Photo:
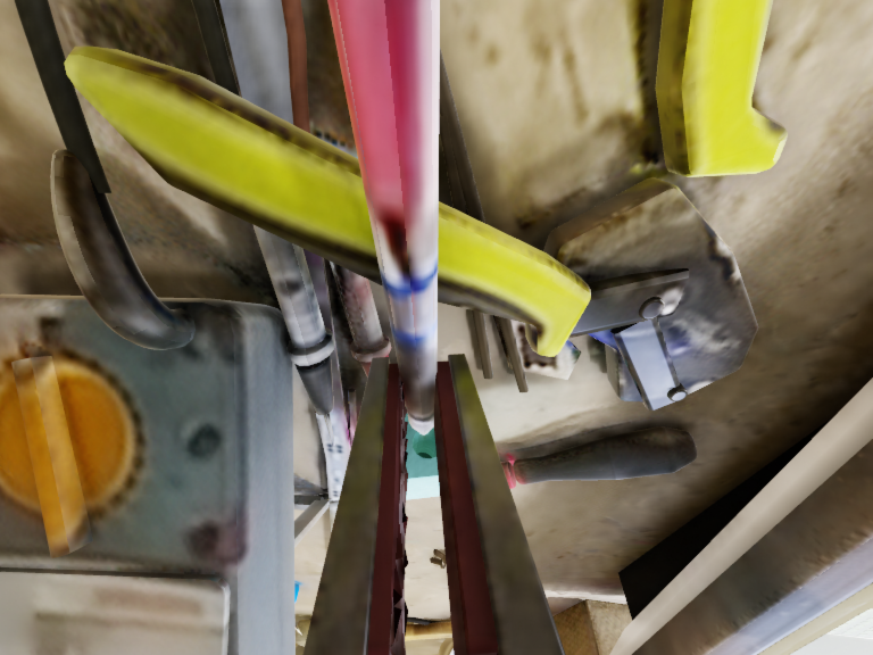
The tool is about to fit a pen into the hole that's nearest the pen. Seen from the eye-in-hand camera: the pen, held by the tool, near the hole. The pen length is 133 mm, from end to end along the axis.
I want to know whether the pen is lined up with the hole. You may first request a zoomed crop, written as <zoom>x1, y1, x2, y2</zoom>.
<zoom>340, 370, 460, 490</zoom>
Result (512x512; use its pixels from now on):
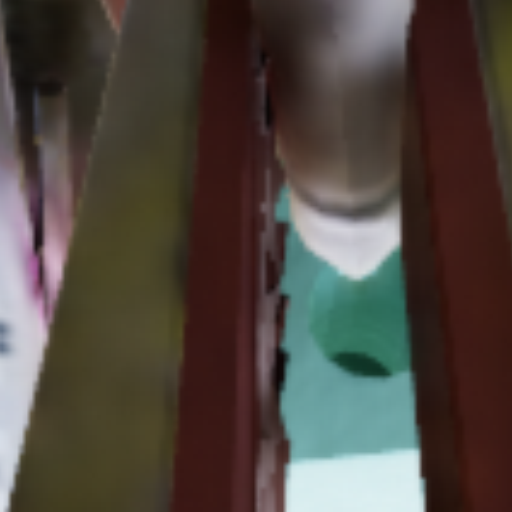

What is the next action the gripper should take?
Tilt the pen's back end 6° right, pivoting on its leading end. Shift the pen 2.0 mm right and 0.9 mm closer to the camera. Then guide it straight in.

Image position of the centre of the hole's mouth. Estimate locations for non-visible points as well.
(375,310)

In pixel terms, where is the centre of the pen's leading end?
(357,266)

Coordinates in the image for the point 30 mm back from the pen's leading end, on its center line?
(340,71)

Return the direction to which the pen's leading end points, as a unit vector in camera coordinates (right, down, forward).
[0.00, 0.60, 0.80]

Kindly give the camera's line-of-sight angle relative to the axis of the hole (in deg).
15°

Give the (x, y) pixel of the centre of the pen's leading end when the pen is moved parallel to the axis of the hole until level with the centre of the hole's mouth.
(351,290)

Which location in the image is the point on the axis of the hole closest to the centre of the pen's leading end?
(382,286)

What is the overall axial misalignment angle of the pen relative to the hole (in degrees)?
6°
